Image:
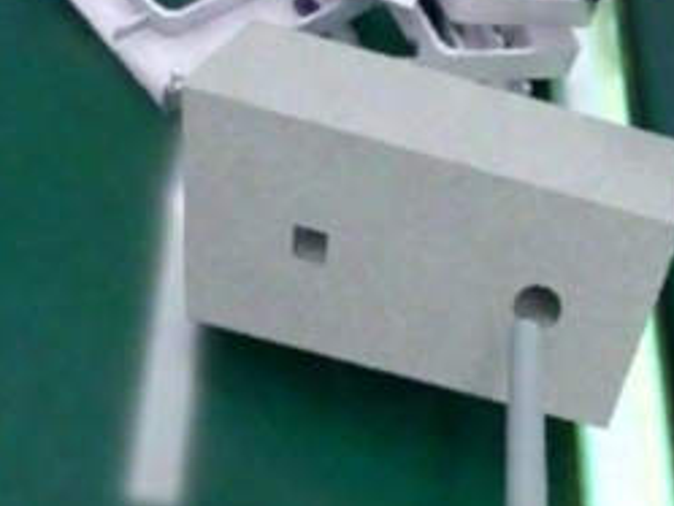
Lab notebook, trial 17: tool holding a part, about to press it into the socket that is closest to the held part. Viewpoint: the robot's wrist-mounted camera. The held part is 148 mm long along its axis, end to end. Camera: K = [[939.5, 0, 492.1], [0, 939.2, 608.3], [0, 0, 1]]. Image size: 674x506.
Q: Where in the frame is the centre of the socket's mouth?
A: (537, 307)

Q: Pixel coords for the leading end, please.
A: (524, 333)

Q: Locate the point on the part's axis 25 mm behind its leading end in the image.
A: (525, 394)

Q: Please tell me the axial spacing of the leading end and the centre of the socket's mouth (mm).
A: 29

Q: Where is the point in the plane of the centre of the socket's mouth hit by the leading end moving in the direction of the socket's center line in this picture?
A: (537, 272)

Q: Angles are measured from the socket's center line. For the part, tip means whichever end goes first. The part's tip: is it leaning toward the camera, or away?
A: away

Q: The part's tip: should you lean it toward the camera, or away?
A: toward

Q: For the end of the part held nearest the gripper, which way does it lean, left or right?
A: right

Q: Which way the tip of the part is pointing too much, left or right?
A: It points too much to the left.

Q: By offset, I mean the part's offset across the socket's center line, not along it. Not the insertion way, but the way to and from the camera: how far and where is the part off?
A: 9 mm too close to the camera
